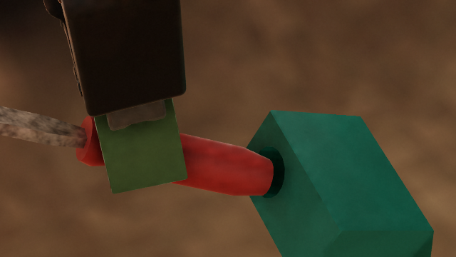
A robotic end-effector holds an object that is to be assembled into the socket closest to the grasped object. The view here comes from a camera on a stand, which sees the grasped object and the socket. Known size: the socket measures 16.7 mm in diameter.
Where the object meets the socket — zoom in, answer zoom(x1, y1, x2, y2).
zoom(180, 100, 320, 240)
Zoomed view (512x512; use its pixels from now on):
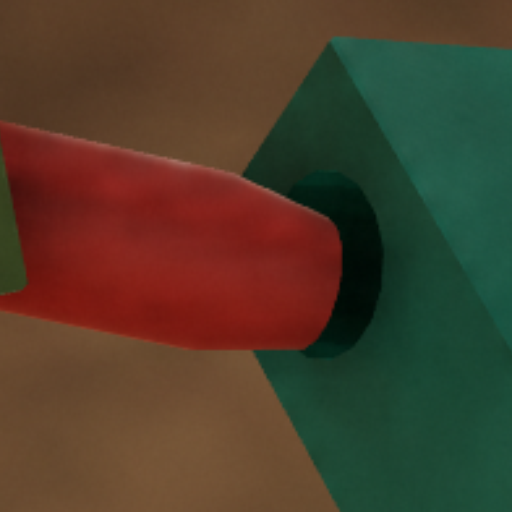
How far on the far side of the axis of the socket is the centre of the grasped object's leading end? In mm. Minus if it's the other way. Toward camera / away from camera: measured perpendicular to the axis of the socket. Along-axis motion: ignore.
-4
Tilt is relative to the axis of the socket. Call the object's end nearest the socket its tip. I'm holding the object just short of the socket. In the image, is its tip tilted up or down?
Down
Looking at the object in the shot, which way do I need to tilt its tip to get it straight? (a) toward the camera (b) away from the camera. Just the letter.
b
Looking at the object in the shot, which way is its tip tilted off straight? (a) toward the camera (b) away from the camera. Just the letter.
a
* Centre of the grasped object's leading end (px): [310, 282]
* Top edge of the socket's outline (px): [326, 169]
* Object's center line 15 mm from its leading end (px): [157, 250]
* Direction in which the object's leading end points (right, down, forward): [0.89, 0.20, 0.40]
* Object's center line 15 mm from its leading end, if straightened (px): [172, 278]
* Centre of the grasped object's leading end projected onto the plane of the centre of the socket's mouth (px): [347, 284]
